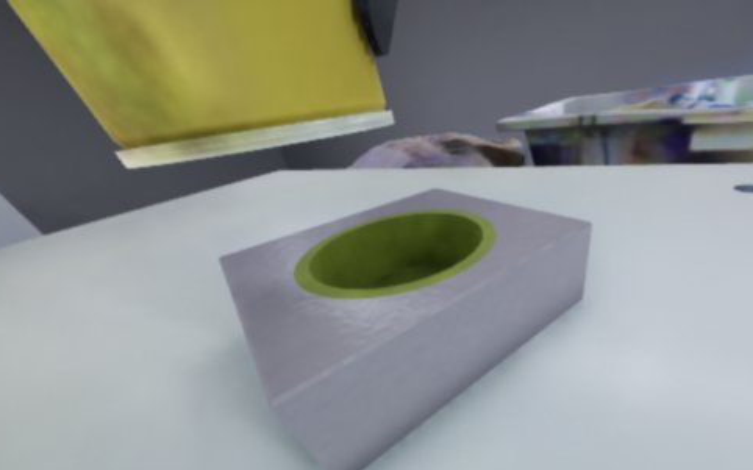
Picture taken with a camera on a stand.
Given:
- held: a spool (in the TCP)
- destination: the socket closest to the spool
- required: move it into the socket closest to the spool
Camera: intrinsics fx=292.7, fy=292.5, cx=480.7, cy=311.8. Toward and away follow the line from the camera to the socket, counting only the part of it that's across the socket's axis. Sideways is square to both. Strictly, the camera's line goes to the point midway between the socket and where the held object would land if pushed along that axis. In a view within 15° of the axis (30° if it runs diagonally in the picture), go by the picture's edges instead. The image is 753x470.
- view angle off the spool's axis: 89°
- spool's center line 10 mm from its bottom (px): (243, 62)
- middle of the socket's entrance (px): (399, 243)

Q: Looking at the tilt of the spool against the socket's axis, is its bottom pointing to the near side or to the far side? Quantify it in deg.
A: 1° to the near side
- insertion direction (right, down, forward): [0.11, 0.79, 0.60]
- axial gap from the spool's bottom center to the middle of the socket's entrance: 24.5 mm
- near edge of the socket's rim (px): (421, 279)

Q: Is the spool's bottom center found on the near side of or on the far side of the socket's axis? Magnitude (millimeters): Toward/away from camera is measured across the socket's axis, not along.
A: 7.7 mm to the near side

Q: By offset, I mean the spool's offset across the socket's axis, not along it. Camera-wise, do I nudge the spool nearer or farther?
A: farther
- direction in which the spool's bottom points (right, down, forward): [0.13, 0.80, 0.59]

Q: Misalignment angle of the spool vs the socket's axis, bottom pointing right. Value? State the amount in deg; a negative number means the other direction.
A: 1
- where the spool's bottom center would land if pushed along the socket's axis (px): (339, 273)
